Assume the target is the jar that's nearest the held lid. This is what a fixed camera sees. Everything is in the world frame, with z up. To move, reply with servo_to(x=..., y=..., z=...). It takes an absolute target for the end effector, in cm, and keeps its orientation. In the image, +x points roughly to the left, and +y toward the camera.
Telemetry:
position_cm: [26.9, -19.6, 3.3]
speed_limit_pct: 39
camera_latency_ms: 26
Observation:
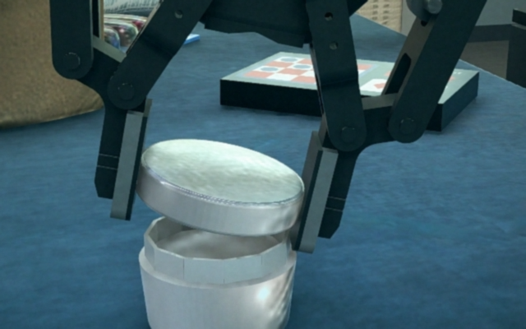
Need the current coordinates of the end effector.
[26.9, -19.6, 3.3]
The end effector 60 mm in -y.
servo_to(x=26.9, y=-25.6, z=3.3)
